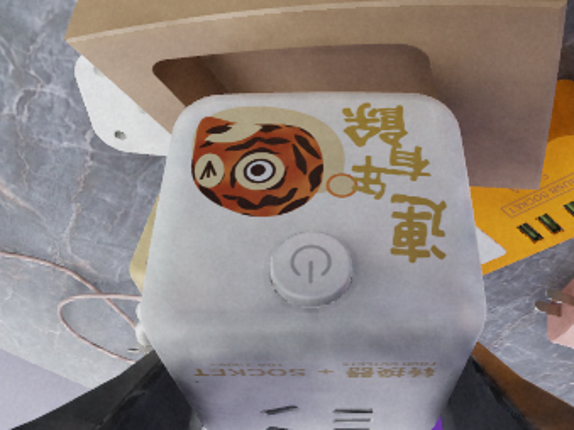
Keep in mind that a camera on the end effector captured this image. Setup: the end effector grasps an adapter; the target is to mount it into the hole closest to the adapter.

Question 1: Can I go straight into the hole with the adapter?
No. Tilt the adapter's rear end 5° left and 19° away from the camera, pivoting on its leading end. Roll it 13° counterclockwise, as seen from its rear end. Move the adapter 3 mm left. Then guide it straight in.
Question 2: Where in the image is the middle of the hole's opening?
x=314, y=117
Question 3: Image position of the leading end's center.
x=318, y=172
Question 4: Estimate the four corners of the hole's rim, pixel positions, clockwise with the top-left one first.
x=142, y=62, x=426, y=43, x=450, y=169, x=244, y=167
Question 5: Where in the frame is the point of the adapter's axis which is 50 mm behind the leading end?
x=315, y=371
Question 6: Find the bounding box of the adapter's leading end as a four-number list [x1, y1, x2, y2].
[197, 89, 435, 238]
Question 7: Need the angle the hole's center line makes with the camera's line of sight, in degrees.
64°
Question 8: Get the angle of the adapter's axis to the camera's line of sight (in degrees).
50°
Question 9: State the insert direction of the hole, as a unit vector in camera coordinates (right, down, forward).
[0.11, -0.98, 0.15]
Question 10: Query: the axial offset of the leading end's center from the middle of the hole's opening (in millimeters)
15 mm
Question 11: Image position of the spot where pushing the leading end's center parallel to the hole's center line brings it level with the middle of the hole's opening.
x=325, y=116
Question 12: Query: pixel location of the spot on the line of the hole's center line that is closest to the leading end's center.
x=306, y=173
